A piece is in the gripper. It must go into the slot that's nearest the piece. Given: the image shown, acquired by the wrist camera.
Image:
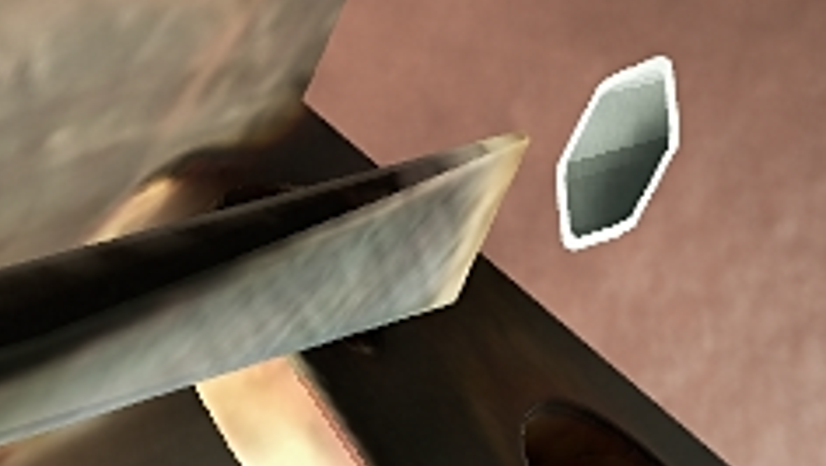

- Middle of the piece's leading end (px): [486, 218]
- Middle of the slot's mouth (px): [616, 155]
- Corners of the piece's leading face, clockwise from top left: [519, 126], [533, 137], [454, 306], [441, 295]
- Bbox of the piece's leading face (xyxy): [441, 126, 533, 306]
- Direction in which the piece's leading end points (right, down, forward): [0.60, -0.12, 0.79]
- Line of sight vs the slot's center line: 34 degrees
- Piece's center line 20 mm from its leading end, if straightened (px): [317, 267]
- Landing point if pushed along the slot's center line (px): [664, 166]
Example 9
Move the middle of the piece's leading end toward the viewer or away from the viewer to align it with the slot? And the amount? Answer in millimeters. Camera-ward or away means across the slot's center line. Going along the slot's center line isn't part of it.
Away, 4.7 mm
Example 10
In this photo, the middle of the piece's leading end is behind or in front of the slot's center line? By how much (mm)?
In front, 4.7 mm
